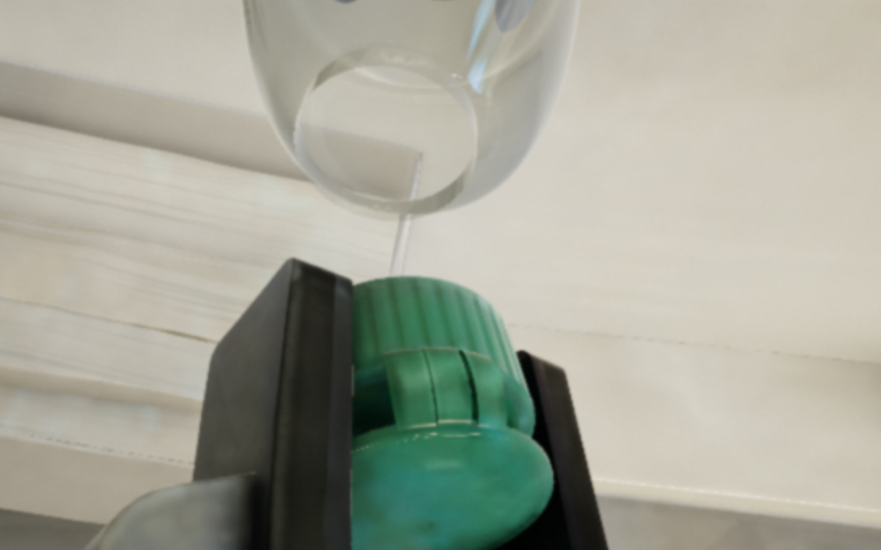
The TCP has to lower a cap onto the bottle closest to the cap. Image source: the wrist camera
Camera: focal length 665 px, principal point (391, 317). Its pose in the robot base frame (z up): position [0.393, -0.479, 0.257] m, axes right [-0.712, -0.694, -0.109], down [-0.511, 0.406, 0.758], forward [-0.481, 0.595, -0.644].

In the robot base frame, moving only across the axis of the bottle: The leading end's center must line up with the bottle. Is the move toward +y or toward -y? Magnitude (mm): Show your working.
Move to the right ≈ -5.3 mm, along [-0.79, -0.61, 0.00]
Move further from the camera ≈ -16.0 mm, along [-0.61, 0.79, 0.00]
y: -5.3 × -0.61 + -16.0 × 0.79 = -9.4 mm
Answer: -y, 9.4 mm
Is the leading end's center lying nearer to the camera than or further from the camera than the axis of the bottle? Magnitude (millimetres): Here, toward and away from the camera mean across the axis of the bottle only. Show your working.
Leading end at (392, 364), bottle at (388, 132)
Gap along the axis ≈ 25.4 mm
Pushed straight on, it lands at (410, 228)
Its miss has a component of 91.1 px further from the camera
Scale that way ≈ 5.69 px/mm
Offset = 91.1 / 5.69 = 16.0 mm
Answer: further, 16.0 mm
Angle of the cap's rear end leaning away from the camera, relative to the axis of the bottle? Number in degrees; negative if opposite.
-6
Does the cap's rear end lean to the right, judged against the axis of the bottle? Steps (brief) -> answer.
Leading end at (392, 364)
20 mm back along its center line: (419, 508)
If it were straight, that would be at (372, 516)
The difference has a component of 44.5 px to the right
At about 9.53 px/mm, that's 44.5 / 9.53 = 4.7 mm
Its rear end leans asin(4.7 / 20) = 14° that way, so its leading end points to the left
Answer: yes
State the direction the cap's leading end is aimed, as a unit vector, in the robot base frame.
[0.12, 0.23, -0.97]
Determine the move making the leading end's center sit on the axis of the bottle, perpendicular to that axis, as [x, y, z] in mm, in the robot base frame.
[13.9, -9.5, 0.0]
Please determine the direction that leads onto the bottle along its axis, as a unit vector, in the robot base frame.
[0.00, 0.00, -1.00]
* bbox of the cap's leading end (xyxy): [272, 275, 508, 435]
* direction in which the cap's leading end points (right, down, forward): [-0.14, -0.70, 0.70]
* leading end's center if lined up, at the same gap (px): (361, 269)
